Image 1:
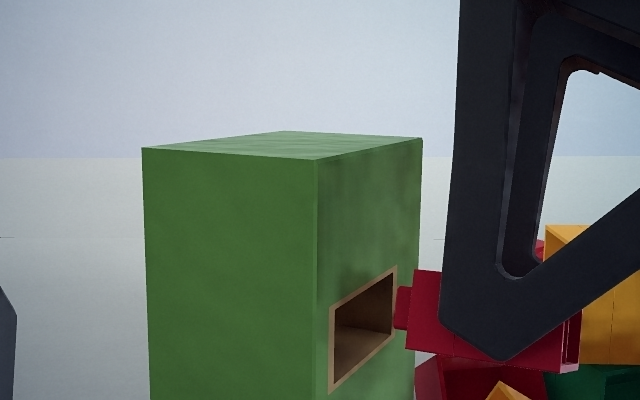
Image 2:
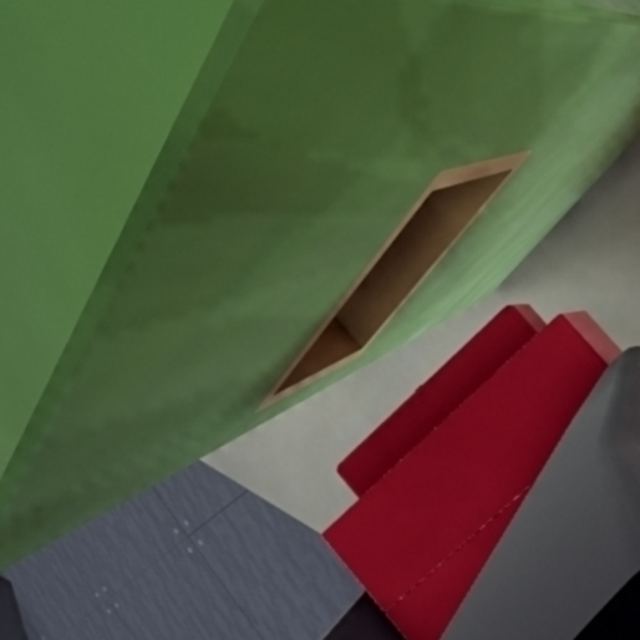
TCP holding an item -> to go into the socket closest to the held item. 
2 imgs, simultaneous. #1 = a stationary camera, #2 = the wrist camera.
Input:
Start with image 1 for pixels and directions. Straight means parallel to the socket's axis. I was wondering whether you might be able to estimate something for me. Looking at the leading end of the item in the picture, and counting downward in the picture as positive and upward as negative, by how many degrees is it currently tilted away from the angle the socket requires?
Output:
+2.2°
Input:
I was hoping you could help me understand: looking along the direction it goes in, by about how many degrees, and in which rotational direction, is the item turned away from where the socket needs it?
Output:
20.2° clockwise
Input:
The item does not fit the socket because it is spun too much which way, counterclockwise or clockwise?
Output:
clockwise
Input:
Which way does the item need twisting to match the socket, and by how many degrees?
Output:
Counterclockwise, 20.2°
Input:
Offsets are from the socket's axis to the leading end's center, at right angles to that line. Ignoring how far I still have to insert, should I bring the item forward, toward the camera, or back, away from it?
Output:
I should bring it back.
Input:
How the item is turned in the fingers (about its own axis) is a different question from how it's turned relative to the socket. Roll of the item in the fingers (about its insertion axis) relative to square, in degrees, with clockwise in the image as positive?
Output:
10.6°
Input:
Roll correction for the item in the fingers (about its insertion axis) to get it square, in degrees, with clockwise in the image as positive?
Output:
-10.6°
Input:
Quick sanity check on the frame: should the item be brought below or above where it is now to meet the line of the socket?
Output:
Below
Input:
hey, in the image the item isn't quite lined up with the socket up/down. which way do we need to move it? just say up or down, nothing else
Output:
down
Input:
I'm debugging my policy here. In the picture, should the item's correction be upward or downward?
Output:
Downward
